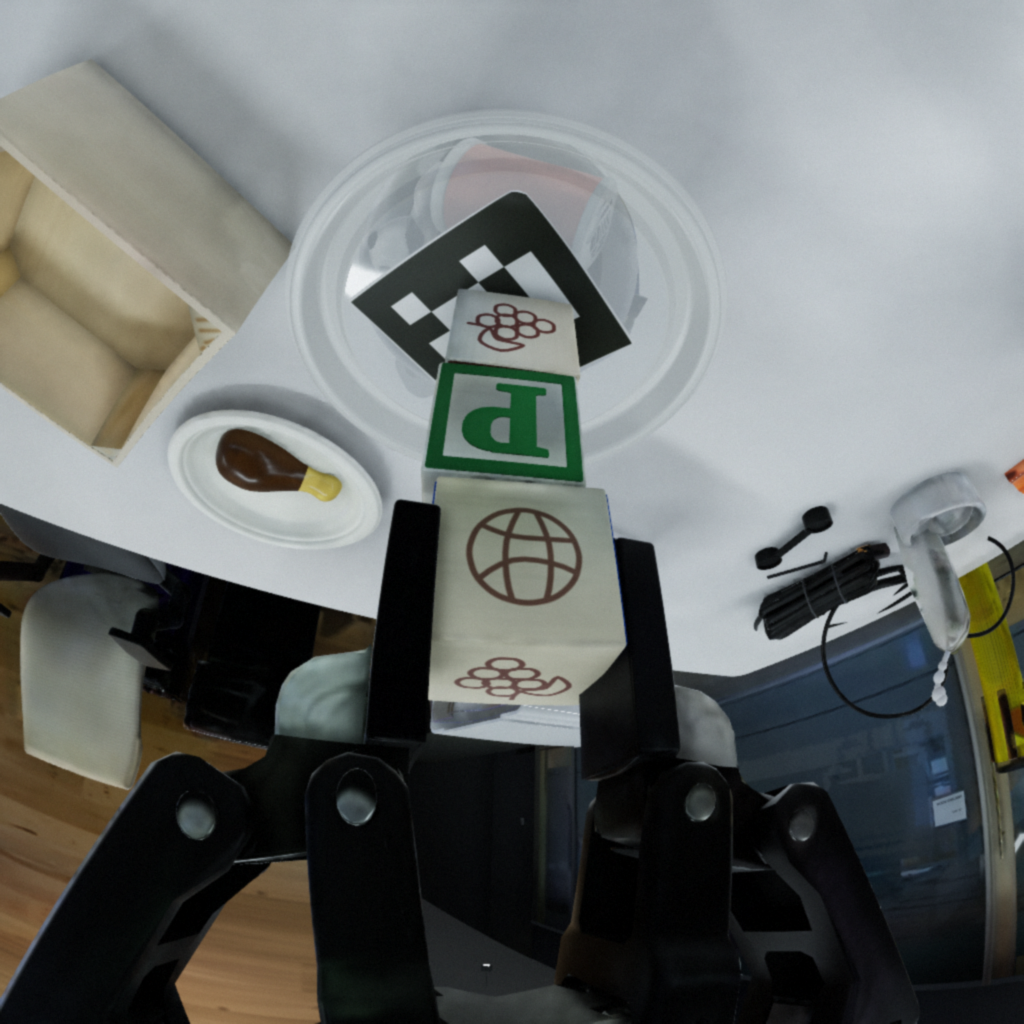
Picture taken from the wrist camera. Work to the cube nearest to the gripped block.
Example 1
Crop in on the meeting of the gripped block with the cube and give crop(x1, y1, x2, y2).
crop(320, 440, 710, 830)
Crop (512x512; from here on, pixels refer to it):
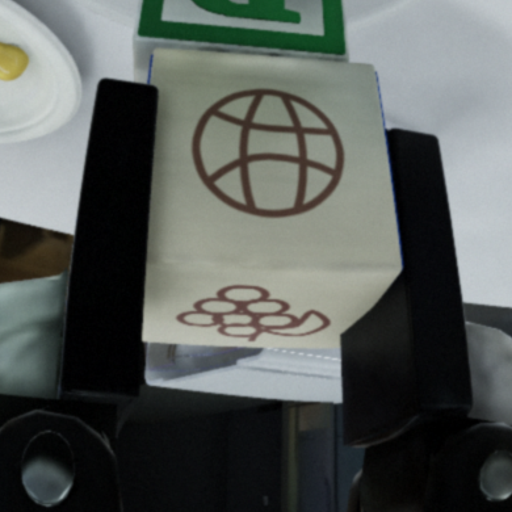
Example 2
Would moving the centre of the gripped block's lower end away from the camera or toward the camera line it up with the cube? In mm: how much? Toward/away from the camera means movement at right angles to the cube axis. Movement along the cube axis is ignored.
1.8 mm away
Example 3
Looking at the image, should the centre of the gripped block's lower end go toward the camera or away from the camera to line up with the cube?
away
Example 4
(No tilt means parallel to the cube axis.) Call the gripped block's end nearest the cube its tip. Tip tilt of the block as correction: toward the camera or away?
As correction, the tip should be tilted 5.0° toward the camera.
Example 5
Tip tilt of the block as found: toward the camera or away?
As found, the tip is tilted 5.0° away from the camera.
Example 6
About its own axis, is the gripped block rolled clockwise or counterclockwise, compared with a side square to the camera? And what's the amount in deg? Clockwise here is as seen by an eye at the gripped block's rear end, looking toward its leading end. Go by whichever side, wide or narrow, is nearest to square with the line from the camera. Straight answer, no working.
6.7 degrees clockwise
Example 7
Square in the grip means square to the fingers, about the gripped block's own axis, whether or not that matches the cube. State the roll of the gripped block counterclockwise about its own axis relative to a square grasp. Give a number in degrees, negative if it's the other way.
7.9
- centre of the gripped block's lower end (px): [253, 120]
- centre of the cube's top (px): [231, 107]
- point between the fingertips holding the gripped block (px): [258, 142]
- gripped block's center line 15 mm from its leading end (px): [253, 211]
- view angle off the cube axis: 57.8 degrees
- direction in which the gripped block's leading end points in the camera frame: [0.00, -0.78, 0.62]
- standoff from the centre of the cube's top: 3.3 mm
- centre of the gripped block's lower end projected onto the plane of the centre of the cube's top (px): [253, 101]
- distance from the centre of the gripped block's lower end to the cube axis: 3.7 mm
